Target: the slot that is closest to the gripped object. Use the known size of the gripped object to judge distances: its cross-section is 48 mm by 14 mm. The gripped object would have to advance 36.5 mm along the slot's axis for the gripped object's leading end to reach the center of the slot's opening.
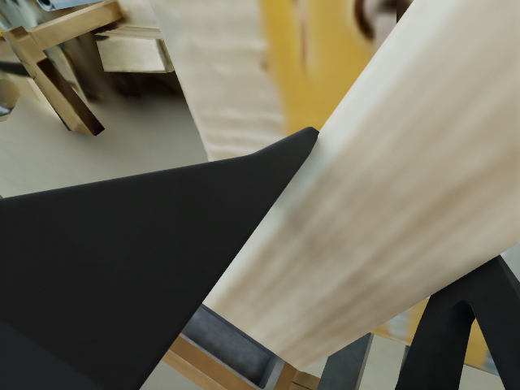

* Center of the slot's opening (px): (226, 339)
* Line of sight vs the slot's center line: 20.1°
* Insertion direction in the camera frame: [-0.38, 0.50, 0.78]
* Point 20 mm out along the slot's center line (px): (241, 331)
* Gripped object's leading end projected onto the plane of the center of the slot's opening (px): (228, 340)
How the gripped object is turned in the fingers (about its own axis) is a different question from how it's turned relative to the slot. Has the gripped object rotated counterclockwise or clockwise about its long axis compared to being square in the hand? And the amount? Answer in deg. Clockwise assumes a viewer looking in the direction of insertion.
0.8° clockwise
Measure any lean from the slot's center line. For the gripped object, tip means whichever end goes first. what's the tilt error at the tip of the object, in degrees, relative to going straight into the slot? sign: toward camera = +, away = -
+8.1°
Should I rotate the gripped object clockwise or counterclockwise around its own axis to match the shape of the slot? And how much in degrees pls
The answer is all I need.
0.5° counterclockwise
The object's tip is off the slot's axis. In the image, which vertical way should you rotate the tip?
Up
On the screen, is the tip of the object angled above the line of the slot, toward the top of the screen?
No
